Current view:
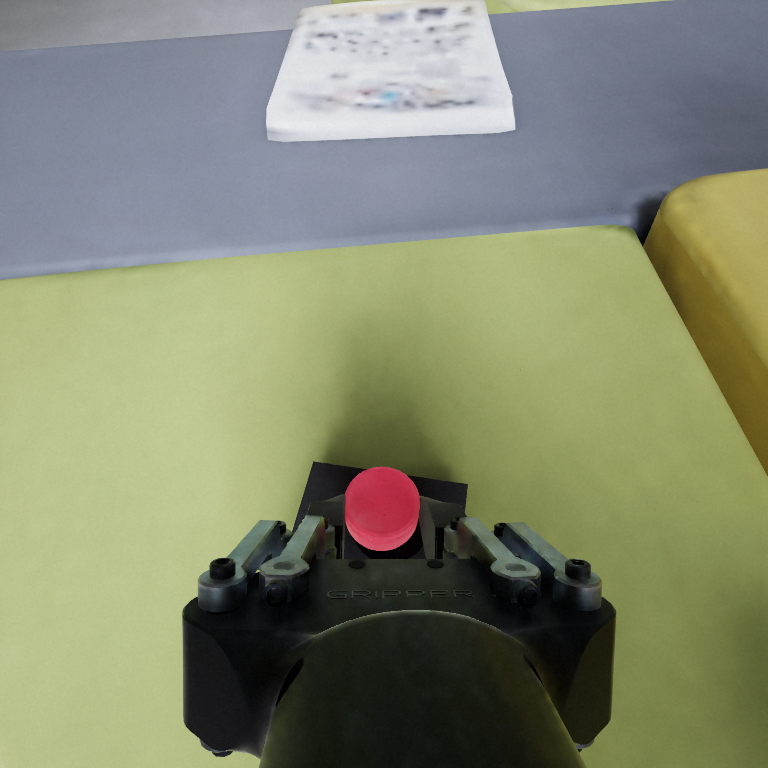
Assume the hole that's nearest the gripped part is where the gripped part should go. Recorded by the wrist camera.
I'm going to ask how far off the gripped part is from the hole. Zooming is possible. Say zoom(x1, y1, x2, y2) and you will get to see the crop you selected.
zoom(290, 420, 460, 590)
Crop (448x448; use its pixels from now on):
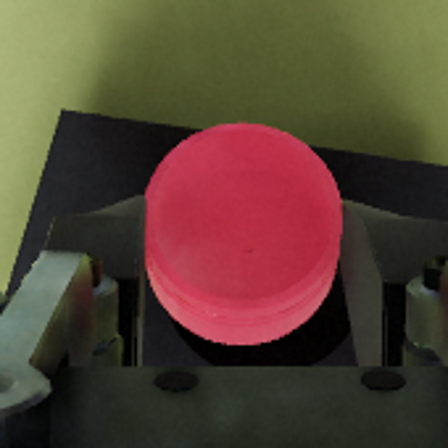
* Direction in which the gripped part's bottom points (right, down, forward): [-0.02, 0.60, 0.80]
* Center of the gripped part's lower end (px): [240, 256]
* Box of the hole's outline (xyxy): [162, 180, 367, 377]
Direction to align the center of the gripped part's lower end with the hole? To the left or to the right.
Right
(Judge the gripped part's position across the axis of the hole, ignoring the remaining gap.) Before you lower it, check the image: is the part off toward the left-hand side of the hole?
Yes
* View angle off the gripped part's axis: 23°
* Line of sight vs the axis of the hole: 23°
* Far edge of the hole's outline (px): [253, 181]
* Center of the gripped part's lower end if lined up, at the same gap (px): [262, 259]
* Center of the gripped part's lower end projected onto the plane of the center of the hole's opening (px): [242, 272]
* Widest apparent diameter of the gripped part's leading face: 184 px
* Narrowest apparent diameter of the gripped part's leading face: 175 px
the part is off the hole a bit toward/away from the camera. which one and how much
away, 1 mm
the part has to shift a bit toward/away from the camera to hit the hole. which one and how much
toward, 1 mm
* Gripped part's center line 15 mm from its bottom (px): [242, 219]
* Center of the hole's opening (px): [264, 274]
